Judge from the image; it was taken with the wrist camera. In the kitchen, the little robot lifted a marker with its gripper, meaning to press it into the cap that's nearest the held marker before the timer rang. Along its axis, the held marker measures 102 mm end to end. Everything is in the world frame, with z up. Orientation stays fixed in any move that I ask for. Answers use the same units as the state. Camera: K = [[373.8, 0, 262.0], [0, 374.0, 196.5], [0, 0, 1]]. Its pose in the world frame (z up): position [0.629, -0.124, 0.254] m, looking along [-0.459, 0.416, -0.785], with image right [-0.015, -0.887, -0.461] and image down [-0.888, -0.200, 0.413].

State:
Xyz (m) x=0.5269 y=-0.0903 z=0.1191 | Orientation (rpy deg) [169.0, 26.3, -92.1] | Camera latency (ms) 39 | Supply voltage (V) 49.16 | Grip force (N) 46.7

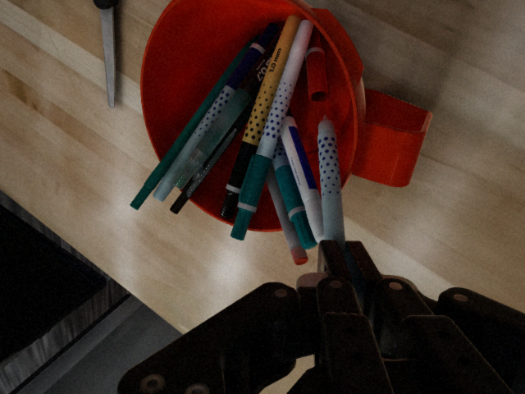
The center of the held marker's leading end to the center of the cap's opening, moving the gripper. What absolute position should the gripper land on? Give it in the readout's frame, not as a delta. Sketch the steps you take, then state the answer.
Now at x=0.5269 y=-0.0903 z=0.1191
Move by x=0.0070 y=0.0082 z=-0.0116
x: 0.5269 + 0.0070 = 0.5339
y: -0.0903 + 0.0082 = -0.0821
z: 0.1191 - 0.0116 = 0.1075
So: x=0.5339 y=-0.0821 z=0.1075
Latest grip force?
46.7 N
